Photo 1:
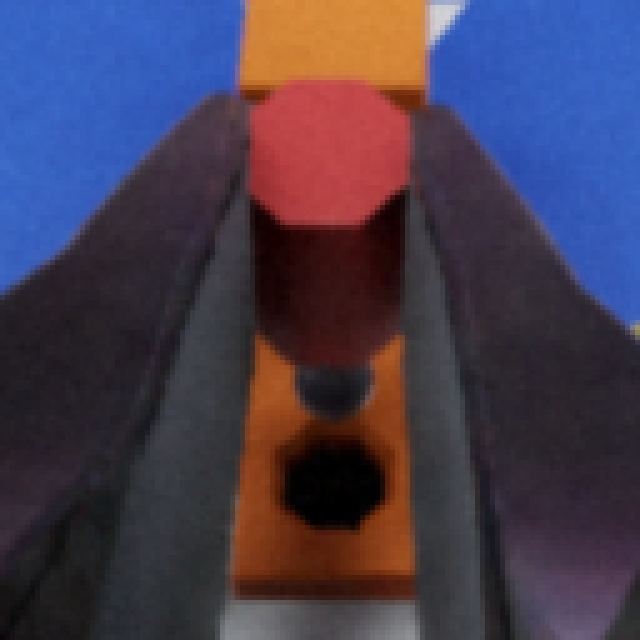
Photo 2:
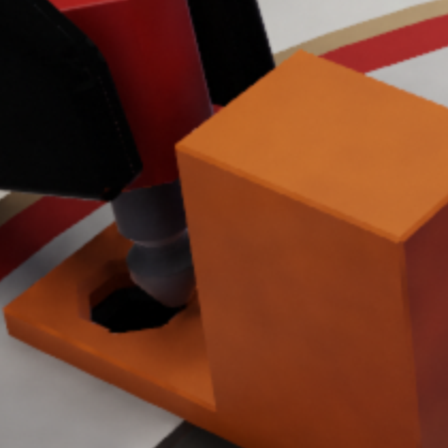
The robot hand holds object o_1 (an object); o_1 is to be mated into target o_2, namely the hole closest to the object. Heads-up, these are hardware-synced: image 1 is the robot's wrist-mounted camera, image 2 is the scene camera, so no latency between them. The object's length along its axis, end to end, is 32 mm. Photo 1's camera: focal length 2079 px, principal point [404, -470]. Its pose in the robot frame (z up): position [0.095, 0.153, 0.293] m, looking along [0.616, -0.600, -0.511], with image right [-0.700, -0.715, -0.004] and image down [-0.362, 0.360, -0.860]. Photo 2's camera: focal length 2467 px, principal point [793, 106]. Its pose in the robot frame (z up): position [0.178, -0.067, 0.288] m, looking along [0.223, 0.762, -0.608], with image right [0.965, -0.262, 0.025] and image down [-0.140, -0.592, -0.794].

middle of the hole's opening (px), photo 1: [332, 475]
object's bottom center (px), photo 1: [335, 410]
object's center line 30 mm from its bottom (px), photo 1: [324, 162]
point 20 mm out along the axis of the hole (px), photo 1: [326, 294]
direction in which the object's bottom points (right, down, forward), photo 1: [0.00, 0.81, 0.59]
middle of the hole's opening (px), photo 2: [136, 293]
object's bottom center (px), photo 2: [177, 299]
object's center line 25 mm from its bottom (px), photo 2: [109, 37]
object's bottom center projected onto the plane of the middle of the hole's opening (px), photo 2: [179, 313]
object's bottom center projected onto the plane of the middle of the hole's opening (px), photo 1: [335, 422]
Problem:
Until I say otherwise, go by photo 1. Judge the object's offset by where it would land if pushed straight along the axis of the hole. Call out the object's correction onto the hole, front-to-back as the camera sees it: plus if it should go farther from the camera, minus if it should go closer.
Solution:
-4 mm
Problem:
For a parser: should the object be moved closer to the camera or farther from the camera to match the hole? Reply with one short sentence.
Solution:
It should be moved closer to the camera.
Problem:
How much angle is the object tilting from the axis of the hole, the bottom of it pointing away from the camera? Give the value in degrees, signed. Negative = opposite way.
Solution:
+6
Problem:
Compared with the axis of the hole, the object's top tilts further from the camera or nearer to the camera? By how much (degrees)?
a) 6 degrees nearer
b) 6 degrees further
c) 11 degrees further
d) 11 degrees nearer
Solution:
a
